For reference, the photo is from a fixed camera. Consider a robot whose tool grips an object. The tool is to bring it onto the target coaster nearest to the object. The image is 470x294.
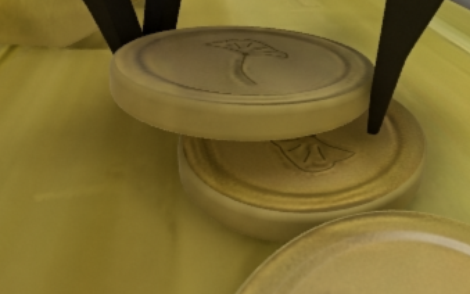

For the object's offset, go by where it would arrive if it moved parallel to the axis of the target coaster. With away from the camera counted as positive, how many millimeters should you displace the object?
-7 mm
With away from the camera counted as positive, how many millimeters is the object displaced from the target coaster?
7 mm
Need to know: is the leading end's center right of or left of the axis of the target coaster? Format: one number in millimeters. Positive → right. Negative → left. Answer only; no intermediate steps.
-19
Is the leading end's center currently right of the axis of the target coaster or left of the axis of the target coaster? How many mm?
Left, 19 mm
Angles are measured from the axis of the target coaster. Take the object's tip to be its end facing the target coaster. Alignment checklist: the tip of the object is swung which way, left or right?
left
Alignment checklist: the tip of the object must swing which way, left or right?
right
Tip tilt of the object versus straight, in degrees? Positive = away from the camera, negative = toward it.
-5.8°
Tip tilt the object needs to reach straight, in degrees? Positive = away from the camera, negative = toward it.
+5.8°
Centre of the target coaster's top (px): (309, 126)
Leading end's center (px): (253, 82)
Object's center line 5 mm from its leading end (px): (254, 67)
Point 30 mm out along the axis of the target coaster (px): (315, 42)
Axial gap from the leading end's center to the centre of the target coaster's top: 13 mm
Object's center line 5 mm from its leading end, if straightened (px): (253, 68)
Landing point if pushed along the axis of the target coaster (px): (253, 116)
